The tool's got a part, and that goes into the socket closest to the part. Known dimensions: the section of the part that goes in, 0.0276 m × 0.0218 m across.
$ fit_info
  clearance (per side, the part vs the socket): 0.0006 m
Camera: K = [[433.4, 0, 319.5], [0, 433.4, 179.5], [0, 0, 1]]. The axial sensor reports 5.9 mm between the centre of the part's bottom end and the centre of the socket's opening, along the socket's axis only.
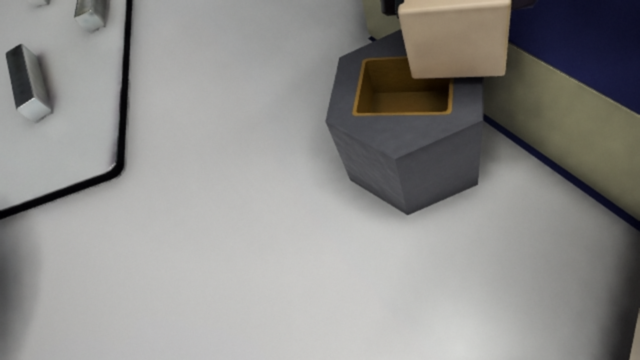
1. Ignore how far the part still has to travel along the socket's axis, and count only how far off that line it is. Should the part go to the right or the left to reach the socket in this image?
The left
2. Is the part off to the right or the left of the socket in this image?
The right
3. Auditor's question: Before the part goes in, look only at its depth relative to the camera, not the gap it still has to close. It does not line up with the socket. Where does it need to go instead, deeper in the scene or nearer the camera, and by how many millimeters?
Nearer the camera, 6.0 mm
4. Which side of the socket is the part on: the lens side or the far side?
the far side
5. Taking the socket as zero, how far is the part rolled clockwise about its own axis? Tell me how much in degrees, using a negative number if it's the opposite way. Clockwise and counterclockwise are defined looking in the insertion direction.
0
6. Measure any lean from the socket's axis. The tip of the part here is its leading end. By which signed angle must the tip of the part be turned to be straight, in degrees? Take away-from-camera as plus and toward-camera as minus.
-6°
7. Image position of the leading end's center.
(458, 49)
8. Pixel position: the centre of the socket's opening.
(403, 84)
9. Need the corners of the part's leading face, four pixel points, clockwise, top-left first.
(417, 25), (505, 19), (505, 77), (411, 80)
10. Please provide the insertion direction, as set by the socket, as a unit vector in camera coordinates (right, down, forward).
[0.26, 0.49, 0.83]
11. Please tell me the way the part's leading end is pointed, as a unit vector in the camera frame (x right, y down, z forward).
[0.28, 0.40, 0.87]
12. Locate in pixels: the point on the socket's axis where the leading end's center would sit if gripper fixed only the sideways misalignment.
(401, 71)
